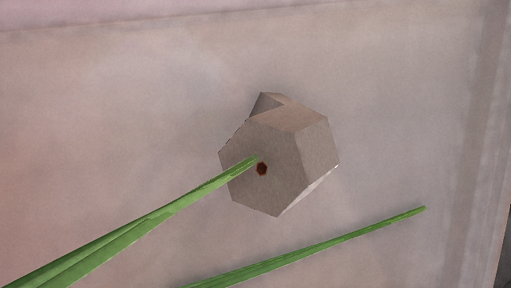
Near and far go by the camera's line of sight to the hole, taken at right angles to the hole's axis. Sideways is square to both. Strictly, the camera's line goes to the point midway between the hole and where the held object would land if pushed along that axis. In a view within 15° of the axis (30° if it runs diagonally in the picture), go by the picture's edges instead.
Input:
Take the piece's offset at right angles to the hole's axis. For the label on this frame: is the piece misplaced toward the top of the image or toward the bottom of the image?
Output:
Top
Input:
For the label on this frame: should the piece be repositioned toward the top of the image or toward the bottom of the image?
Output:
Bottom
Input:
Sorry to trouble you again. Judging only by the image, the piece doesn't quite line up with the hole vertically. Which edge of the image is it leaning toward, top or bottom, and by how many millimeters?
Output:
Top, 4 mm
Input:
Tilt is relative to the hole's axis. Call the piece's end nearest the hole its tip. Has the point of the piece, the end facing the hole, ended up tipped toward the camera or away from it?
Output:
Away from it
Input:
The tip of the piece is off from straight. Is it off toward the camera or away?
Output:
away
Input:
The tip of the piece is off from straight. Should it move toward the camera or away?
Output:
toward
